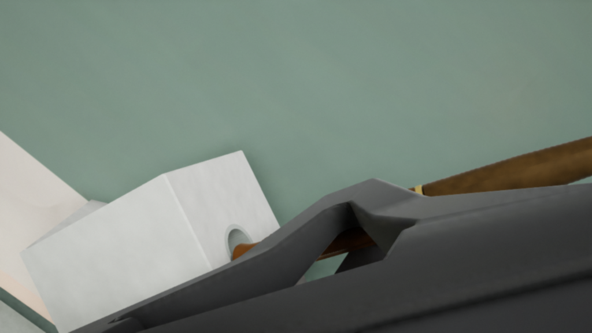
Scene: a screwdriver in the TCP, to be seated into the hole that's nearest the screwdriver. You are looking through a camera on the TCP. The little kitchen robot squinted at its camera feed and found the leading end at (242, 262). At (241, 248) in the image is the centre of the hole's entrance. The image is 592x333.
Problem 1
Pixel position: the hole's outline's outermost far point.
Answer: (251, 244)
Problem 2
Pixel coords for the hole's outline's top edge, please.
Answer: (233, 228)
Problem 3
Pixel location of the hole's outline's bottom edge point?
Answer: (249, 268)
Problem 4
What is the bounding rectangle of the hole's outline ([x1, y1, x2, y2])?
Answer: [227, 228, 254, 269]
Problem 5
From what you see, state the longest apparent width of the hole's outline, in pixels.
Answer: 42 px
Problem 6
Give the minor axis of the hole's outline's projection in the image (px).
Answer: 23 px
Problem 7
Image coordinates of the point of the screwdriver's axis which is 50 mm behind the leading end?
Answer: (435, 203)
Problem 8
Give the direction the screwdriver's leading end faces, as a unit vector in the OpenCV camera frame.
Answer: [-0.87, 0.33, 0.37]
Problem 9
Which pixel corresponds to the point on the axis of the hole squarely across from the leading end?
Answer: (245, 246)
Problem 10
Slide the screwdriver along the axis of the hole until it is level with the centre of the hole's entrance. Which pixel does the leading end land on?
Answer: (238, 264)
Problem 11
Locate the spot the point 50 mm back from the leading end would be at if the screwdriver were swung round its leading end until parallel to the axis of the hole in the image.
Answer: (428, 185)
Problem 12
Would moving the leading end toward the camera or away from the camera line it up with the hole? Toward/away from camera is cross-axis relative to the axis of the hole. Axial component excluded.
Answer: Away
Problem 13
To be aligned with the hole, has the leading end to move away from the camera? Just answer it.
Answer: Yes
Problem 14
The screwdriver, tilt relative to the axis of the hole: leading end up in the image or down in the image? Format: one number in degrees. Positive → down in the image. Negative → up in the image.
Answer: -5
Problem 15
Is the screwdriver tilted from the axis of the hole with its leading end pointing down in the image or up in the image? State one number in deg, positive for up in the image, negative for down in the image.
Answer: 5
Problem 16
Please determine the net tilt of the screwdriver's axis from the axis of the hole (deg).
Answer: 5°
